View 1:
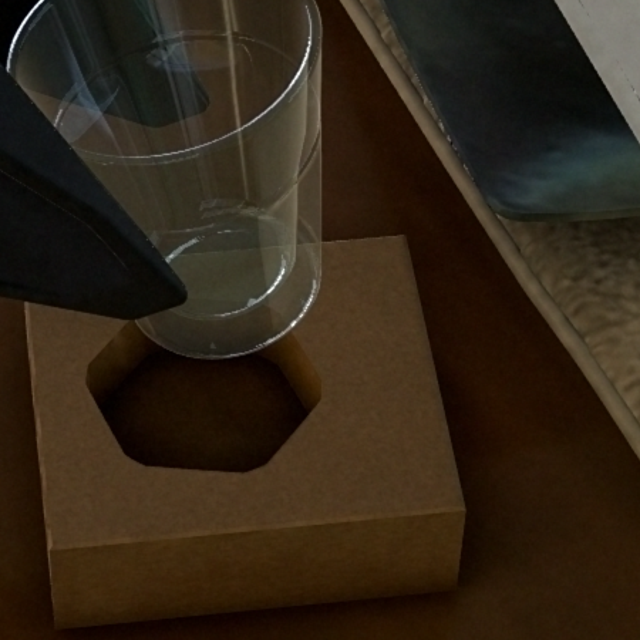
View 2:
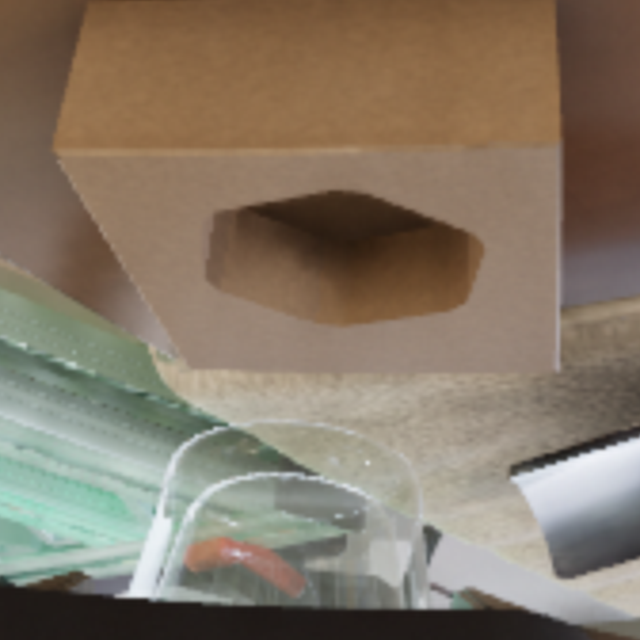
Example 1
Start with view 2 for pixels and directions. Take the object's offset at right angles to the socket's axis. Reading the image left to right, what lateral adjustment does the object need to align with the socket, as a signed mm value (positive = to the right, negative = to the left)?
+3.5 mm
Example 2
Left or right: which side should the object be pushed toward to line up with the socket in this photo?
right
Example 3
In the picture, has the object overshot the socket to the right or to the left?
It has overshot to the left.
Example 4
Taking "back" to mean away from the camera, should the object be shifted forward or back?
forward
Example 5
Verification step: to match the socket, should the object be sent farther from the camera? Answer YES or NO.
NO
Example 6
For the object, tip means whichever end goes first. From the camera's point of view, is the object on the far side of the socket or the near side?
The far side
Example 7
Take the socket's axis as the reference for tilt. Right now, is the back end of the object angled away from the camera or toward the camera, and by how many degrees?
Toward the camera, 10 degrees
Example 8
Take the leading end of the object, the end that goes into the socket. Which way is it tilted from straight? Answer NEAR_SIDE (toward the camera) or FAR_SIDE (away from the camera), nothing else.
FAR_SIDE
